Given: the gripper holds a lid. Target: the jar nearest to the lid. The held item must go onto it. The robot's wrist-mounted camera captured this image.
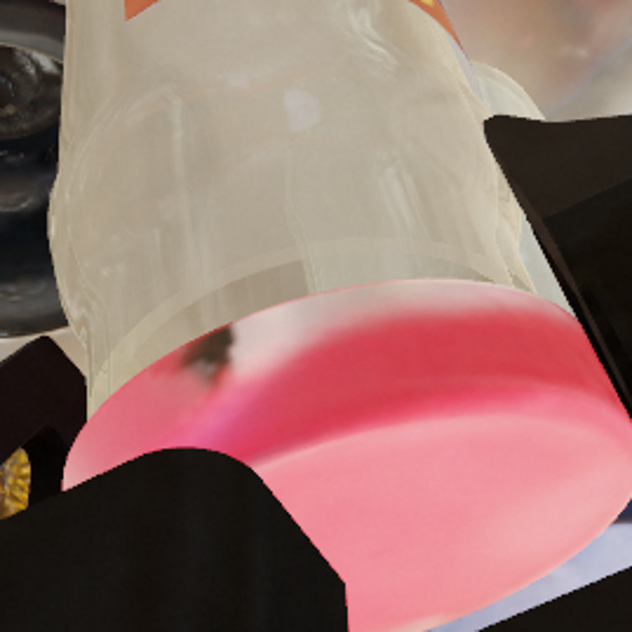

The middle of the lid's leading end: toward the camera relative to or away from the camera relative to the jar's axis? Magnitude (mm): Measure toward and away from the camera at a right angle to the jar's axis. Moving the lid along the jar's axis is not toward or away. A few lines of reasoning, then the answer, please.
Leading end at [342, 441], jar at [331, 406]
Gap along the axis ≈ 6.1 mm
Pushed straight on, it lands at [334, 405]
Its miss has a component of 0.2 px toward the camera
Scale that way ≈ 4.39 px/mm
Offset = 0.2 / 4.39 = 0.0 mm
=> 0.0 mm

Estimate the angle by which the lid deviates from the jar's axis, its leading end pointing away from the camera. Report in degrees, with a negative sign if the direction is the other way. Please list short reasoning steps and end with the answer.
If it were straight, the lid would be seen about 55° from end-on
It's seen about 61° from end-on
Its back end leans 61 - 55 = 6° away from the camera, so its leading end points toward the camera
=> -6

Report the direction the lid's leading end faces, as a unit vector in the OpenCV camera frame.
[-0.25, -0.71, 0.65]

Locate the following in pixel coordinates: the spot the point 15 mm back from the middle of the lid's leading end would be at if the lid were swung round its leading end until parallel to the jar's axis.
[363, 542]

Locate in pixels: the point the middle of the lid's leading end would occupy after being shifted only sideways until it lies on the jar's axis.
[339, 442]
